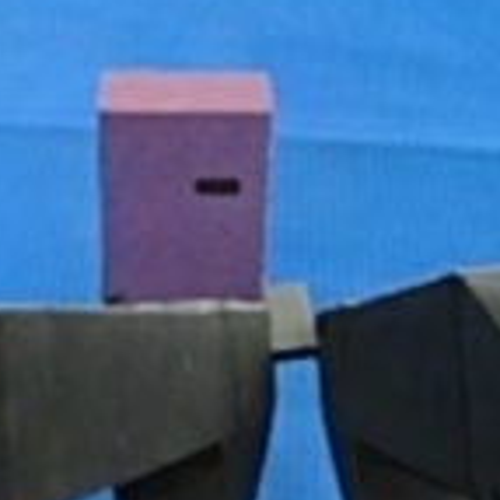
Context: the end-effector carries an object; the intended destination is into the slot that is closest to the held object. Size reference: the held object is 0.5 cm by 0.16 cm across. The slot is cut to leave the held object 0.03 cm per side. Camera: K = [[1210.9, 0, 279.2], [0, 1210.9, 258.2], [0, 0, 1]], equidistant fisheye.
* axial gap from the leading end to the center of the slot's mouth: 23.8 mm
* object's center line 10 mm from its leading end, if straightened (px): [291, 340]
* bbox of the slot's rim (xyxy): [195, 178, 239, 194]
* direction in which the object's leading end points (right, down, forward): [-0.09, -0.47, 0.87]
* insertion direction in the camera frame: [-0.09, -0.50, 0.86]
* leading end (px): [282, 291]
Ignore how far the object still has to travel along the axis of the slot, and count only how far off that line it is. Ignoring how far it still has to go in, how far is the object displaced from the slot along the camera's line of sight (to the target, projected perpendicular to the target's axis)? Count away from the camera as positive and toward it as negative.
+2.1 mm
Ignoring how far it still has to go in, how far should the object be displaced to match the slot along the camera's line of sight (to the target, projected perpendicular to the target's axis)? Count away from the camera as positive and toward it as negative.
-2.1 mm
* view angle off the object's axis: 30.5°
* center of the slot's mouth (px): [217, 186]
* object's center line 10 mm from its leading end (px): [291, 338]
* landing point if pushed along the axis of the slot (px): [266, 195]
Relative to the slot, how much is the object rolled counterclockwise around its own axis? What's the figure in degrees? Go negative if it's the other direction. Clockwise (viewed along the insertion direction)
7.7
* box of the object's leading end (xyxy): [260, 283, 304, 299]
